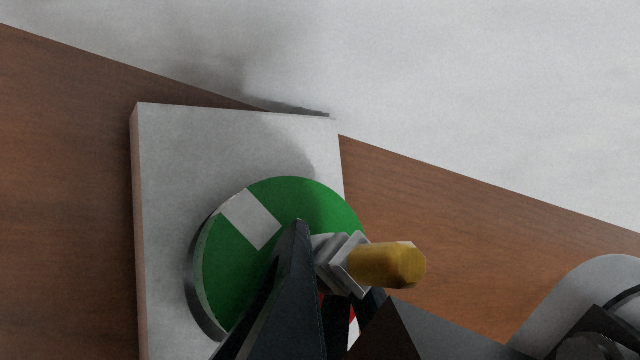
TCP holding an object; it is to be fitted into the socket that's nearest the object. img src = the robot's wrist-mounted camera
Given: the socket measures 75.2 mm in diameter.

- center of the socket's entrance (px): [263, 270]
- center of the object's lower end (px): [272, 262]
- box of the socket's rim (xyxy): [183, 193, 328, 353]
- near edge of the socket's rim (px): [184, 265]
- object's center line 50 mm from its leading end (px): [316, 263]
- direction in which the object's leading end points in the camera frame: [-0.41, 0.18, 0.89]
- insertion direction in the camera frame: [-0.53, 0.15, 0.83]
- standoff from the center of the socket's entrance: 8.2 mm
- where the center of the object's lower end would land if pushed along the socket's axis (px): [265, 262]
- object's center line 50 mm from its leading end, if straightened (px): [332, 265]
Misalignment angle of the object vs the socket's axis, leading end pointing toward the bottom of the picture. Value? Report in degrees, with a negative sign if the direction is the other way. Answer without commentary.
0
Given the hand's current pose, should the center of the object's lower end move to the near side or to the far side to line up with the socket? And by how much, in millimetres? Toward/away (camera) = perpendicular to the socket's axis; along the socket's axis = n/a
near side, 0.5 mm
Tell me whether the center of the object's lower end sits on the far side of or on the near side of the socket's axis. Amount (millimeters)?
far side, 0.5 mm
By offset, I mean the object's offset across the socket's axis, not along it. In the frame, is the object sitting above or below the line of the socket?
Above
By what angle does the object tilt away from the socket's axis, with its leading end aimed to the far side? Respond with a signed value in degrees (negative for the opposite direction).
8
